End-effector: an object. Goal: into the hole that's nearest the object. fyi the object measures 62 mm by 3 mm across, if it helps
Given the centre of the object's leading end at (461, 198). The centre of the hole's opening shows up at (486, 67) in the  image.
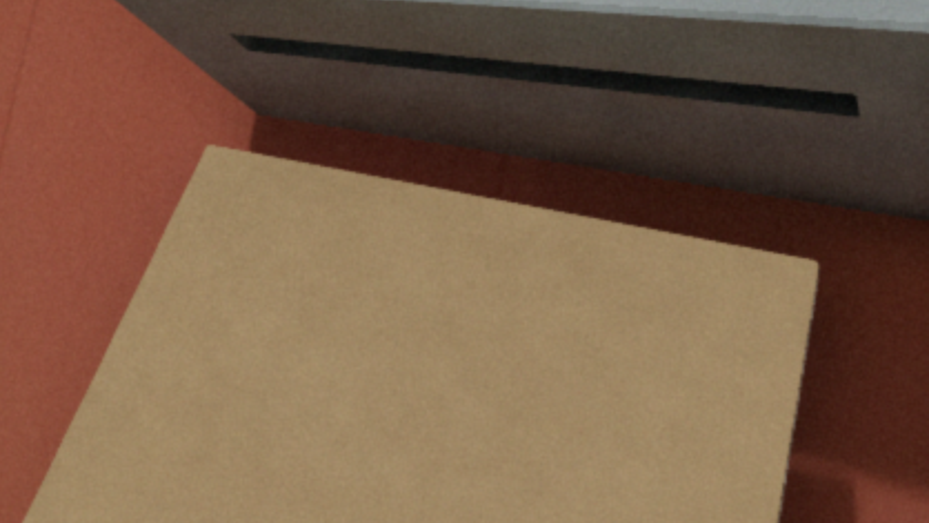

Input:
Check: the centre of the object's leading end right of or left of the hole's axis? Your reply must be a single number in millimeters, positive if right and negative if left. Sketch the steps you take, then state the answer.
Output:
Leading end at (461, 198), hole at (486, 67)
Gap along the axis ≈ 14.1 mm
Pushed straight in, it lands at (494, 78)
Its miss has a component of 10.0 px right
Scale that way ≈ 9.9 px/mm
Offset = 10.0 / 9.9 = 1.0 mm
Final answer: 1.0
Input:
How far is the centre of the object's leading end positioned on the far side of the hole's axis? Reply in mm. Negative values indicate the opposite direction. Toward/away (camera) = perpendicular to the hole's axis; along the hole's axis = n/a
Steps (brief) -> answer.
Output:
Leading end at (461, 198), hole at (486, 67)
Gap along the axis ≈ 14.1 mm
Pushed straight in, it lands at (494, 78)
Its miss has a component of 8.5 px away from the camera
Scale that way ≈ 3.19 px/mm
Offset = 8.5 / 3.19 = 2.7 mm
Final answer: 2.7
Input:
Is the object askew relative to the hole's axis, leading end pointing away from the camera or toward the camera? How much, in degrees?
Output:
Away, 14 degrees
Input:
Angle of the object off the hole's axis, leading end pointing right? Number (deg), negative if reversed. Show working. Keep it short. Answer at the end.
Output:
Leading end at (461, 198)
30 mm back along its center line: (367, 468)
If it were straight, that would be at (383, 483)
The difference has a component of 19.4 px left
At about 11.22 px/mm, that's 19.4 / 11.22 = 1.7 mm
Its tail end leans asin(1.7 / 30) = 3° that way, so its leading end points right
Final answer: 3
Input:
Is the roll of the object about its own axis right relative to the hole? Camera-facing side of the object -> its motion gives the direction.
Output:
Yes
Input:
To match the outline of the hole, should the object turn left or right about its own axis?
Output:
Left
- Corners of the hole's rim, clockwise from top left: (228, 33), (856, 94), (860, 117), (247, 50)
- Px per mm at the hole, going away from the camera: 3.3
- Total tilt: 14 degrees
